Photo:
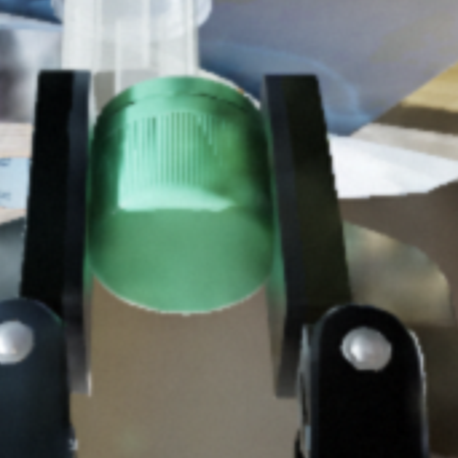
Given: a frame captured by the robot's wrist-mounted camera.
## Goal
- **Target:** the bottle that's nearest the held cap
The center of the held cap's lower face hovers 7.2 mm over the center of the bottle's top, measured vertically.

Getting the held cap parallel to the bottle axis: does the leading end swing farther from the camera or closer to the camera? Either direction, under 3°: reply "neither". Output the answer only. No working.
closer

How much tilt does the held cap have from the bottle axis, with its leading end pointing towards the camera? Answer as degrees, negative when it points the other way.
-22

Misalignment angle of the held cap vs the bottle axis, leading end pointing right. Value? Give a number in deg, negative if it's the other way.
0

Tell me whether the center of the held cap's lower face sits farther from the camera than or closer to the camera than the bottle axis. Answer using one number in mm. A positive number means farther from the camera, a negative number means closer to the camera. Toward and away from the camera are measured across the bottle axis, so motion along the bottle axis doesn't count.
-1

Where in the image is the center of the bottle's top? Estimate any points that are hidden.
(131, 94)

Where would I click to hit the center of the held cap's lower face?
(179, 138)

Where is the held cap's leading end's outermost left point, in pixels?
(91, 138)

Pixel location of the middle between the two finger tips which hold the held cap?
(179, 116)

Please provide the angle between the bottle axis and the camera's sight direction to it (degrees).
66

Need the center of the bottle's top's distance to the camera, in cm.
16.5 cm

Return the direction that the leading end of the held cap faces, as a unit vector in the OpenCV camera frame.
[0.03, -0.62, 0.78]

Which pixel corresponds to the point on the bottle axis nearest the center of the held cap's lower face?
(130, 140)

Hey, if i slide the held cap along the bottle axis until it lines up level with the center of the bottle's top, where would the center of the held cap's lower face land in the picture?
(179, 92)
